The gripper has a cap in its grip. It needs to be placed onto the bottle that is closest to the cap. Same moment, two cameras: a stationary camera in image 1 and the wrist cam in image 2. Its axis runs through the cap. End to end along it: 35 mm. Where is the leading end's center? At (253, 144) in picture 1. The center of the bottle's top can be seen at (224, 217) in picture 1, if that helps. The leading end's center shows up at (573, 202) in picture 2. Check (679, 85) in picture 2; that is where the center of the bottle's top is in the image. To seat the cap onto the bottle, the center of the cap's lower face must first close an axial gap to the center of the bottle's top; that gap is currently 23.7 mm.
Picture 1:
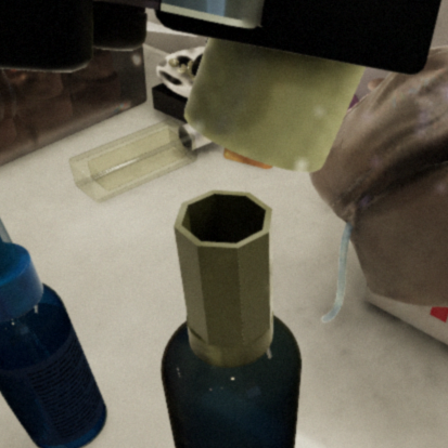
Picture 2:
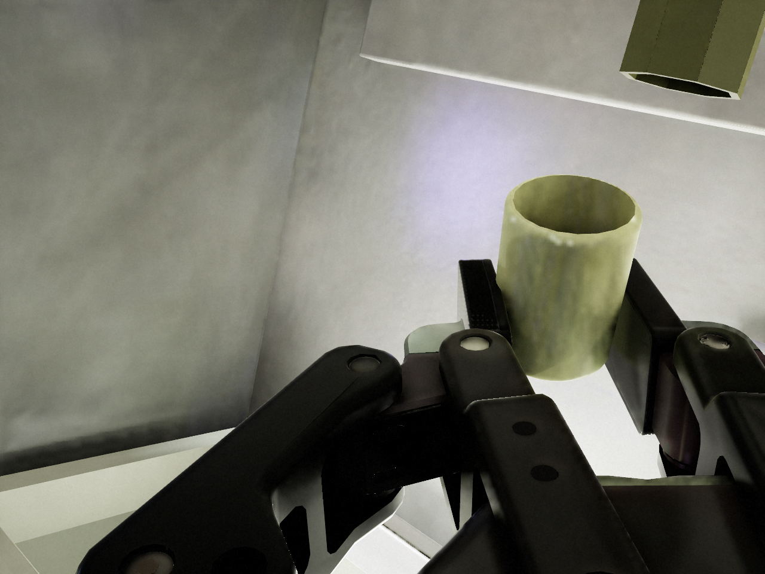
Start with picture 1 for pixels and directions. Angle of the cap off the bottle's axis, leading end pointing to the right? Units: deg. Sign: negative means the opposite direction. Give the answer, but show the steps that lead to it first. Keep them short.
Leading end at (253, 144)
10 mm back along its center line: (273, 90)
If it were straight, that would be at (252, 91)
The difference has a component of 21.8 px to the right
At about 6.08 px/mm, that's 21.8 / 6.08 = 3.6 mm
Its rear end leans asin(3.6 / 10) = 21° that way, so its leading end points to the left
So: -21

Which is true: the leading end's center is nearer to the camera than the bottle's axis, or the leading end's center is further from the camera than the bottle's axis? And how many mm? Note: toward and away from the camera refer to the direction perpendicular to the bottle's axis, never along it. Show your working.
Picture 1: leading end at (253, 144), bottle at (224, 217)
Picture 2: leading end at (573, 202), bottle at (679, 85)
Let g be the gap along the axis, d the offset away from picture 1's camera, and s the offset to the right in picture 1
s ≈ 6.3 mm
In picture 1 it looks 12.6 mm out along the axis: 0.79 g + 0.61 d - 0.02 s = 12.6
In picture 2 it looks -11.6 mm across the axis (right is positive): 0.9 d - 0.44 s = -11.6
Solving: g = 23.7 mm, d = -9.8 mm
So: nearer, 9.8 mm

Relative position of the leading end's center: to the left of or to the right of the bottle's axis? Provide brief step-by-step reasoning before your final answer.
Leading end at (253, 144), bottle at (224, 217)
Gap along the axis ≈ 23.7 mm
Pushed straight on, it lands at (257, 246)
Its miss has a component of 30.9 px to the right
Scale that way ≈ 4.95 px/mm
Offset = 30.9 / 4.95 = 6.2 mm
So: right

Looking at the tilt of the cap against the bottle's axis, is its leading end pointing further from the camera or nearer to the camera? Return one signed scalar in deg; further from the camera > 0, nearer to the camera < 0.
-17

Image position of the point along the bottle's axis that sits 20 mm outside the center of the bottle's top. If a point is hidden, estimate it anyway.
(218, 134)

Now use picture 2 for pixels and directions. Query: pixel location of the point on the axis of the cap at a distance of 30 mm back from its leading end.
(554, 329)

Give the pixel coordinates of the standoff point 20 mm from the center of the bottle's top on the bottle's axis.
(643, 199)

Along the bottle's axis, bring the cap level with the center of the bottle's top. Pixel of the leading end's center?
(611, 72)

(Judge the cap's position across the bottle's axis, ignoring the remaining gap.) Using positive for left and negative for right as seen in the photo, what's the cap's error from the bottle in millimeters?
+11.6 mm

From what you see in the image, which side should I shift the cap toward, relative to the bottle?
The right

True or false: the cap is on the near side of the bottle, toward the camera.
False

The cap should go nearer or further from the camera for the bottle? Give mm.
Nearer, 1.7 mm.
